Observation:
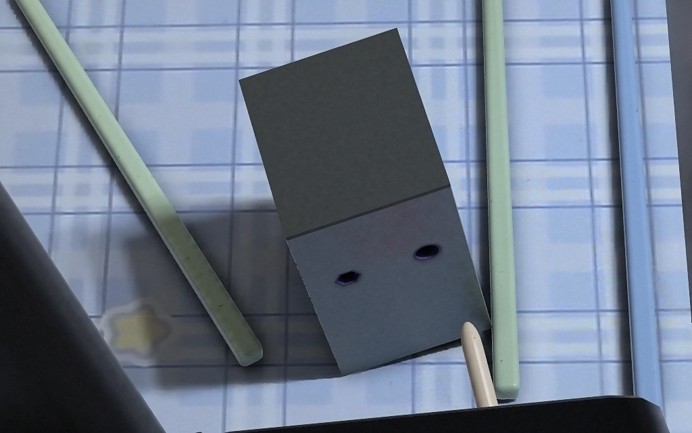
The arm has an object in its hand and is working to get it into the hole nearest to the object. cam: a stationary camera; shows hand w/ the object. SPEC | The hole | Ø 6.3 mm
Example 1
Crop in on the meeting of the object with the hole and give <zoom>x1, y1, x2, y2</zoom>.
<zoom>300, 173, 560, 433</zoom>
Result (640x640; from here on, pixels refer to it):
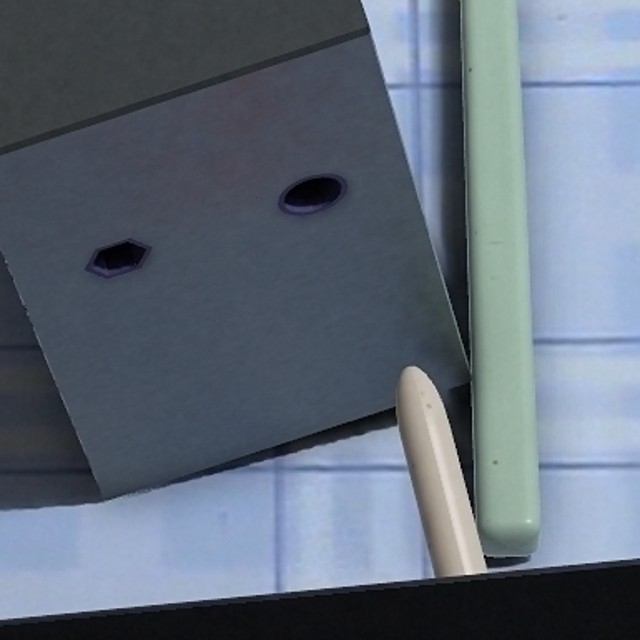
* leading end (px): (408, 366)
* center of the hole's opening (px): (312, 194)
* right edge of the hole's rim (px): (341, 185)
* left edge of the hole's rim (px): (284, 204)
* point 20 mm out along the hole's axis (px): (364, 351)
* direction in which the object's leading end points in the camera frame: [-0.22, -0.91, 0.35]
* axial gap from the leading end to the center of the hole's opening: 23.5 mm
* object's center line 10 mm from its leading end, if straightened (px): (435, 446)
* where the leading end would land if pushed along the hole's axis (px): (347, 181)

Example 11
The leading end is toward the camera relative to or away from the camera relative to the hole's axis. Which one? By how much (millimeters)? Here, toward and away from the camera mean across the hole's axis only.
0.3 mm toward

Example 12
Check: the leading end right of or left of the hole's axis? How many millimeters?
3.9 mm right

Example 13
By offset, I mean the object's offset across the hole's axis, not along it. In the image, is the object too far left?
No

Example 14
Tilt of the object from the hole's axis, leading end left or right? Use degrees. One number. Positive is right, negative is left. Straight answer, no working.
4.1

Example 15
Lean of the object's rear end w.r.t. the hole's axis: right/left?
left

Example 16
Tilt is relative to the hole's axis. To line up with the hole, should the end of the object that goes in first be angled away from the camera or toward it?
away
